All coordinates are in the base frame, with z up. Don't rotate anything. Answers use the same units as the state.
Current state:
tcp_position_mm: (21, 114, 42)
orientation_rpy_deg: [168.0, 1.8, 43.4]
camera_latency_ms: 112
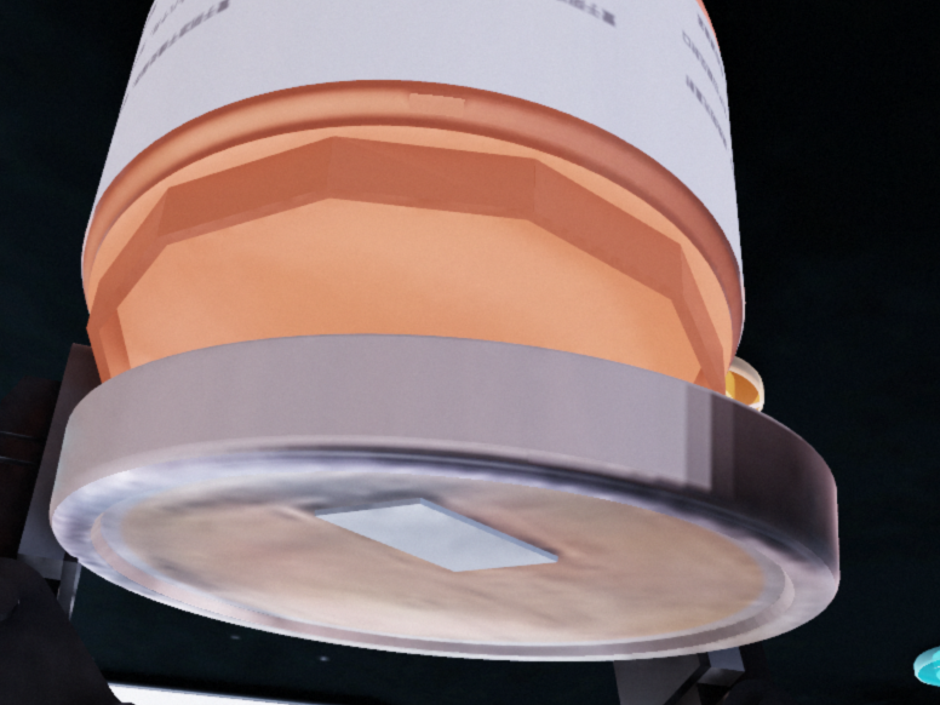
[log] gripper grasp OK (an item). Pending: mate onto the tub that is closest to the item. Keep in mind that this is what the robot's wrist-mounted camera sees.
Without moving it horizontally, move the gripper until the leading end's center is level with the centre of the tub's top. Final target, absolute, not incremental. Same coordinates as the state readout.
(21, 114, 27)
